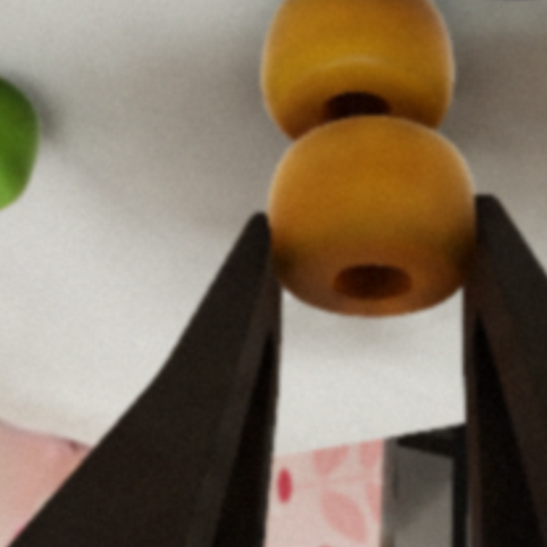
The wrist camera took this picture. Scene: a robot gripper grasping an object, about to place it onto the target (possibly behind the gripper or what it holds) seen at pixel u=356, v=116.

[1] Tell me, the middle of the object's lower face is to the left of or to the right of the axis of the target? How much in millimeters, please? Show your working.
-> Leading end at [372, 166], target at [356, 116]
Gap along the axis ≈ 6.2 mm
Pushed straight on, it lands at [372, 130]
Its miss has a component of 16.2 px to the right
Scale that way ≈ 6.9 px/mm
Offset = 16.2 / 6.9 = 2.3 mm
Answer: right, 2.3 mm
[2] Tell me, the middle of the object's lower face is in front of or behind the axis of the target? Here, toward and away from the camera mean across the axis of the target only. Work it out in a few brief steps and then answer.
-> Leading end at [372, 166], target at [356, 116]
Gap along the axis ≈ 6.2 mm
Pushed straight on, it lands at [372, 130]
Its miss has a component of 14.6 px away from the viewer
Scale that way ≈ 4.16 px/mm
Offset = 14.6 / 4.16 = 3.5 mm
Answer: behind
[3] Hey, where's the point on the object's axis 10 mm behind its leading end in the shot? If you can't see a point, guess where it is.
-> [372, 227]
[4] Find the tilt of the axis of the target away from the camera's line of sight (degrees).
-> 52 deg
